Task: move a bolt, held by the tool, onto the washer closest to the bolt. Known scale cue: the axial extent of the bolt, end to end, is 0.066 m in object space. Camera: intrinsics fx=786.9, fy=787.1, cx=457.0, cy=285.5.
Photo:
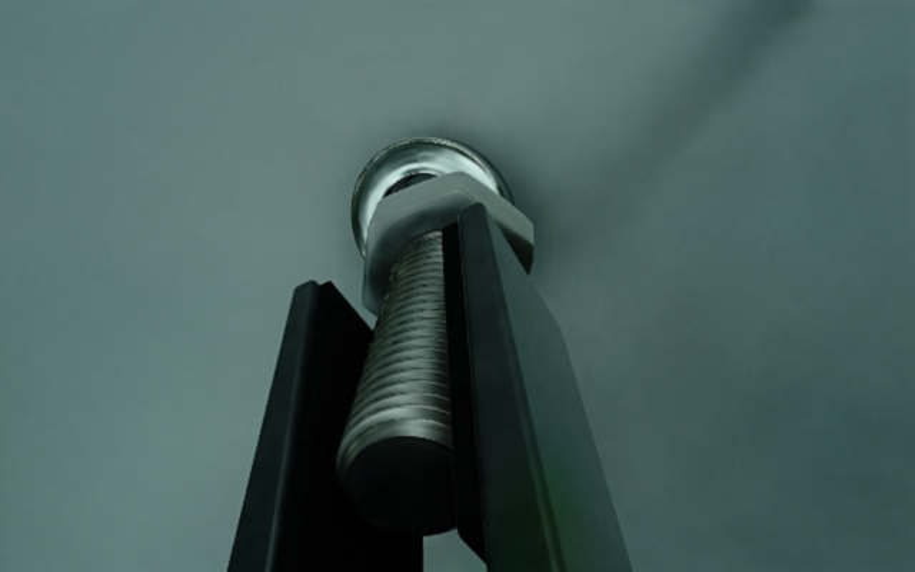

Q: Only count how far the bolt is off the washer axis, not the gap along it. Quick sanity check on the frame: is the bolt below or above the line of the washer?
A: Below
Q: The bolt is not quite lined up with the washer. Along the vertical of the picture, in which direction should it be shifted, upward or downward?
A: Upward
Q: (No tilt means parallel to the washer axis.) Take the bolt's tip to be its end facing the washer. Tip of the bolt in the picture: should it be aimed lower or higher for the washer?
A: lower
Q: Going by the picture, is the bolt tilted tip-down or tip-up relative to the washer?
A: tip-up
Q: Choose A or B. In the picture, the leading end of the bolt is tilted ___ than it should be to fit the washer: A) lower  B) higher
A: B
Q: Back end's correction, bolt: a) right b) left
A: b
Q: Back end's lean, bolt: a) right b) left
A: a
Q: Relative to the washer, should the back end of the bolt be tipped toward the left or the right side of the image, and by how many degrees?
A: Toward the left side, 15 degrees
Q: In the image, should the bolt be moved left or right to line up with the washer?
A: Left
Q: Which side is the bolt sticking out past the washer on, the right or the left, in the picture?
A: right
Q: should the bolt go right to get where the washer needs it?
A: no
